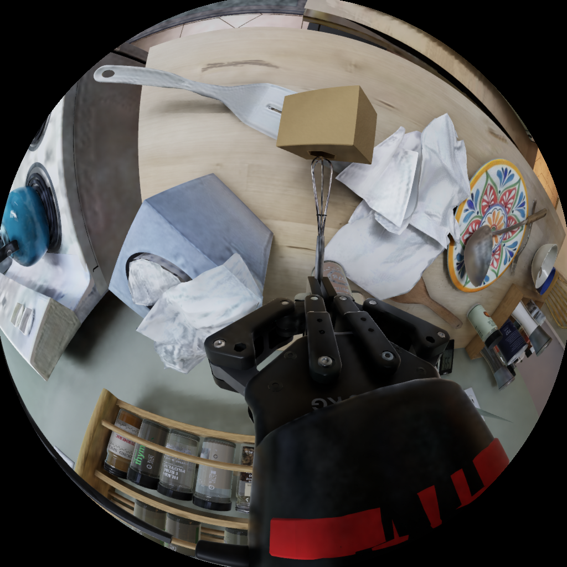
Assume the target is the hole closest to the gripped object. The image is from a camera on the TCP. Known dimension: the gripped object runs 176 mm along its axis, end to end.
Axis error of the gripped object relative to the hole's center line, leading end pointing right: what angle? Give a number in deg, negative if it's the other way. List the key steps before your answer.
Leading end at (322, 156)
50 mm back along its center line: (321, 217)
If it were straight, that would be at (312, 216)
The difference has a component of 8.6 px right
At about 1.28 px/mm, that's 8.6 / 1.28 = 6.7 mm
Its tail end leans asin(6.7 / 50) = 8° that way, so its leading end points left
So: -8
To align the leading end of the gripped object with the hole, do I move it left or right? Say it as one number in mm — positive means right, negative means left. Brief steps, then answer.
Leading end at (322, 156), hole at (321, 154)
Gap along the axis ≈ 0.6 mm
Pushed straight in, it lands at (322, 155)
Its miss has a component of 0.3 px right
Scale that way ≈ 1.29 px/mm
Offset = 0.3 / 1.29 = 0.2 mm
So: -0.2
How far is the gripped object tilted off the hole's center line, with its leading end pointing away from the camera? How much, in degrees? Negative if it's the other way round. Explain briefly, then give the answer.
If it were straight, the gripped object would be seen about 76° from end-on
It's seen about 69° from end-on
Its tail end leans 76 - 69 = 7° towards the camera, so its leading end points away from the camera
So: 7
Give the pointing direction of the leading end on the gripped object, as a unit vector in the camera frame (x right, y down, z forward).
[0.02, -0.96, -0.27]
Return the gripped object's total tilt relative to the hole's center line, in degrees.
11°
